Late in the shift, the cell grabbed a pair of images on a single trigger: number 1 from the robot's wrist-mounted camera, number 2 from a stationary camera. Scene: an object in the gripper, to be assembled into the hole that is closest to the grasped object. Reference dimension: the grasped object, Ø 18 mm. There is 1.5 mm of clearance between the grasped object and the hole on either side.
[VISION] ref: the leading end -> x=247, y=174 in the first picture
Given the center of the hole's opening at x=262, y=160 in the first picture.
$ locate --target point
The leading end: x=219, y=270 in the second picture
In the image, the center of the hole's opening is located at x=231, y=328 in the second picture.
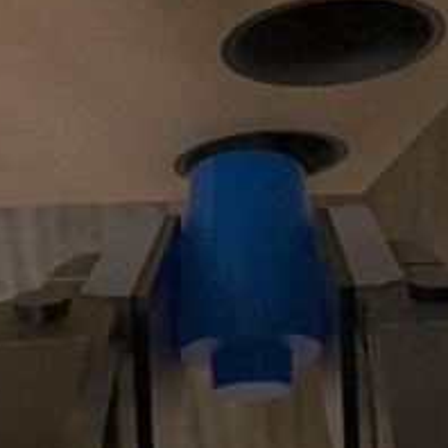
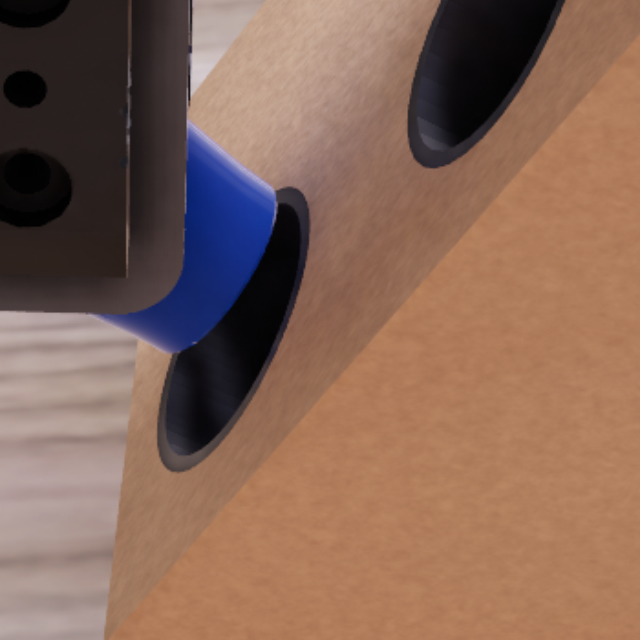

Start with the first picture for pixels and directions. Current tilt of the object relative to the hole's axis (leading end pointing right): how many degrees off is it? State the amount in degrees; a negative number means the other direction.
3.2
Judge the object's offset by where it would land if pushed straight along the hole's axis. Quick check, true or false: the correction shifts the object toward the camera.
False
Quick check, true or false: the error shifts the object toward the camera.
True
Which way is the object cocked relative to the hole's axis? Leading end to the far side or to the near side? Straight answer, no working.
far side
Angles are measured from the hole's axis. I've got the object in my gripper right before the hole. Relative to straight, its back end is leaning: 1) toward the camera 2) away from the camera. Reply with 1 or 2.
1
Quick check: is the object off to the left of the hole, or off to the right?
It's off to the left.
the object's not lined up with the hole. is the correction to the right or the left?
to the right
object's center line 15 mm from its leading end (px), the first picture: x=249, y=283
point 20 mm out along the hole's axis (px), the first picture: x=275, y=308
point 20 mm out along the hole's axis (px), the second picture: x=2, y=227
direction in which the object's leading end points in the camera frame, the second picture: [0.80, 0.51, 0.31]
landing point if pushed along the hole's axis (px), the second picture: x=250, y=284
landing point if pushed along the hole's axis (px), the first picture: x=245, y=154
